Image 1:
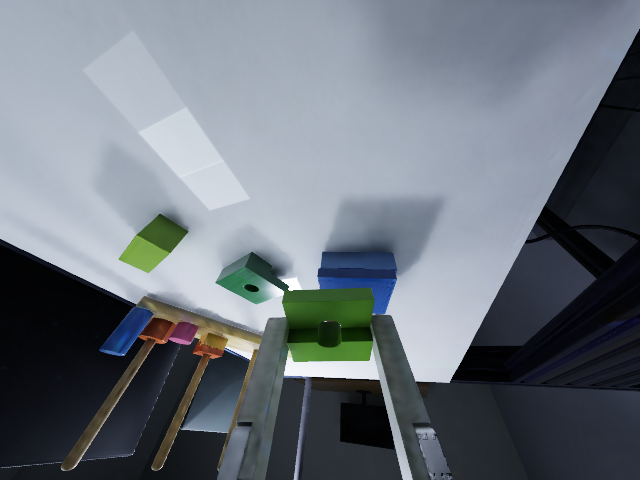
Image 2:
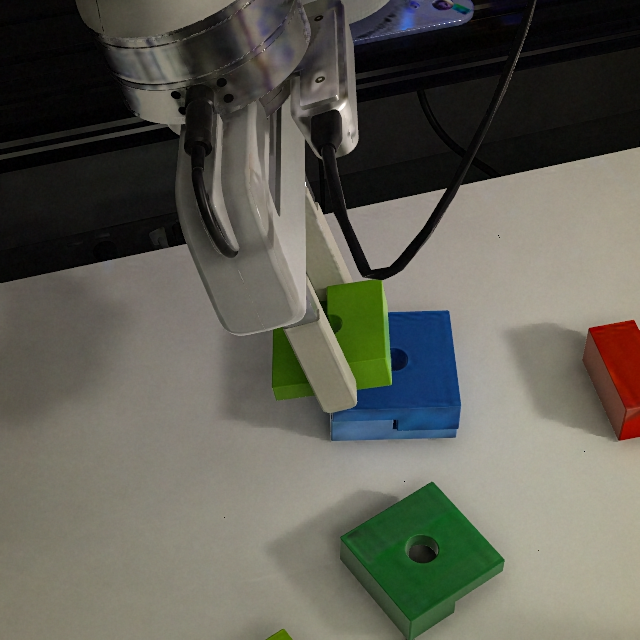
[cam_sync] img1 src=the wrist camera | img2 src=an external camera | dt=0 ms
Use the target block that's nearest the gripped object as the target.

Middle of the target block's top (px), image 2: (392, 358)
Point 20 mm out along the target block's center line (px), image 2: (393, 335)

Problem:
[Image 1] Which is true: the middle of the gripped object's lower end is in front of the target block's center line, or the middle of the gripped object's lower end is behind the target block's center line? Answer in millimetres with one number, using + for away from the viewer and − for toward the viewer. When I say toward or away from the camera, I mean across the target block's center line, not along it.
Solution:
-33.6

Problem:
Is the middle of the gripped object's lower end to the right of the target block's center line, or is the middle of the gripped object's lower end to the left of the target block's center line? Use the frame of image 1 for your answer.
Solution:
Left

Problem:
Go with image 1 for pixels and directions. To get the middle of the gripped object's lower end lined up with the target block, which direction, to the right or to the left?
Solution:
Right
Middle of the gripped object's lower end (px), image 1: (328, 315)

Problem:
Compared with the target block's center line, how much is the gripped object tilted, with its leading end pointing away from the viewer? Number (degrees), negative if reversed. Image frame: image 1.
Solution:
10

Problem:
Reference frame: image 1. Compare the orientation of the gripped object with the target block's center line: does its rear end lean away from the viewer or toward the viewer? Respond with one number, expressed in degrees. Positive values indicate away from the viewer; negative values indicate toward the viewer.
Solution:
-10
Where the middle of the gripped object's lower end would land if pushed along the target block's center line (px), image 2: (332, 392)
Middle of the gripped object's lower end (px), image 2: (332, 352)

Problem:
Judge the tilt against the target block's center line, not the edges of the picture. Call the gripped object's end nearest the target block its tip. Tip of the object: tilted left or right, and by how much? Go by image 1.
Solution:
Left by 5°

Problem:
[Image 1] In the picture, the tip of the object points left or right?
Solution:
left
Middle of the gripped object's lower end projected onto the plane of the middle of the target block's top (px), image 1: (331, 277)
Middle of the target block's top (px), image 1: (354, 297)
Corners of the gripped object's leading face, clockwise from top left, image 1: (283, 290), (371, 287), (365, 335), (295, 337)
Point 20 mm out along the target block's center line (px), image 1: (355, 317)
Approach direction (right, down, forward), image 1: [0.09, -0.71, 0.70]
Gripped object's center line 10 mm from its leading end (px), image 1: (329, 327)
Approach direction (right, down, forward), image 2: [0.00, 0.66, 0.76]
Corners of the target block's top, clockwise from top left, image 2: (326, 313), (449, 309), (462, 407), (331, 411)

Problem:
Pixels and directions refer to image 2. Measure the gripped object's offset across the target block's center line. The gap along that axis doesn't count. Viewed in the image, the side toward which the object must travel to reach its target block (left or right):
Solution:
Right

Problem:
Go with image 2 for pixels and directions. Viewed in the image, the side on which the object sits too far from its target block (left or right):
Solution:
Left

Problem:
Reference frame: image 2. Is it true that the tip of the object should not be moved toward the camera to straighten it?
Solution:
Yes
